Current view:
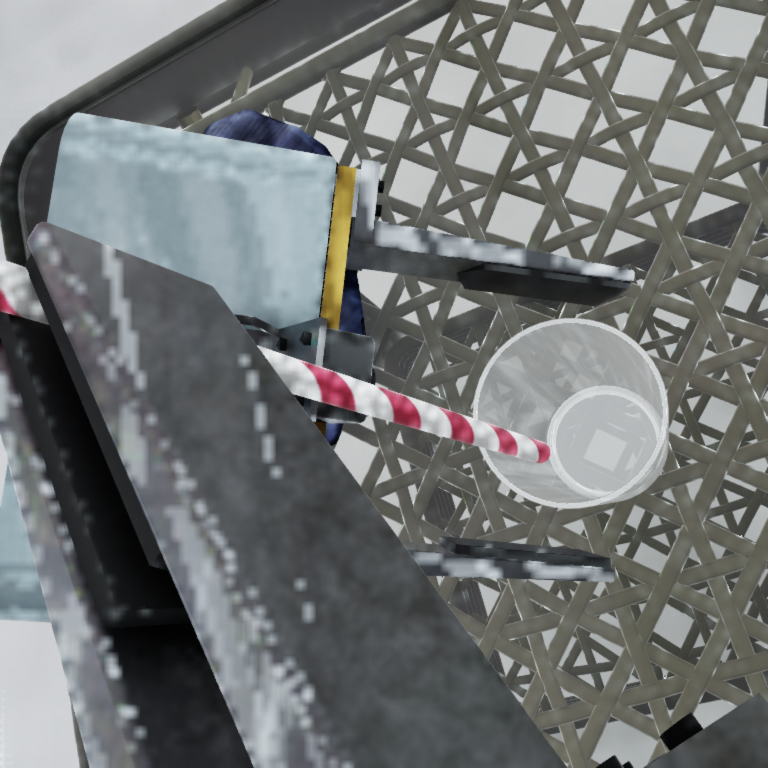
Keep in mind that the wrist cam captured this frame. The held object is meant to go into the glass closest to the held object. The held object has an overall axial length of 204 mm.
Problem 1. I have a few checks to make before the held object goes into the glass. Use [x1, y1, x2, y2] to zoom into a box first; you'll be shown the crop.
[260, 230, 730, 700]
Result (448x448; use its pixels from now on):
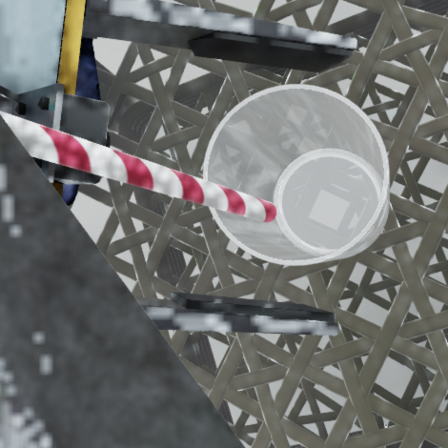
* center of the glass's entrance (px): (291, 172)
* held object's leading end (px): (267, 212)
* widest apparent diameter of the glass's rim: 176 px
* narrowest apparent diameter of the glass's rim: 168 px
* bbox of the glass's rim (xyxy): [207, 88, 382, 259]
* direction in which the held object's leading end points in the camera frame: [0.60, 0.21, 0.77]
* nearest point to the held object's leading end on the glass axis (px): (290, 171)
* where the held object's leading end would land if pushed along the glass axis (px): (268, 212)
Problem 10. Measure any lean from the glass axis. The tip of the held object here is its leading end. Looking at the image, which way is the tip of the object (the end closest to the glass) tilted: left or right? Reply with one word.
right
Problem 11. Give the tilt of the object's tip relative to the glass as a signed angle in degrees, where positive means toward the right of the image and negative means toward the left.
+15°
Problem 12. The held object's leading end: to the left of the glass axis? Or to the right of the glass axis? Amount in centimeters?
left, 0.8 cm
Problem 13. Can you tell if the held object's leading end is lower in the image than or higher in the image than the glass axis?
lower
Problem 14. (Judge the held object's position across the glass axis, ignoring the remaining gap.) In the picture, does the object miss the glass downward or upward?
It misses downward in the picture.
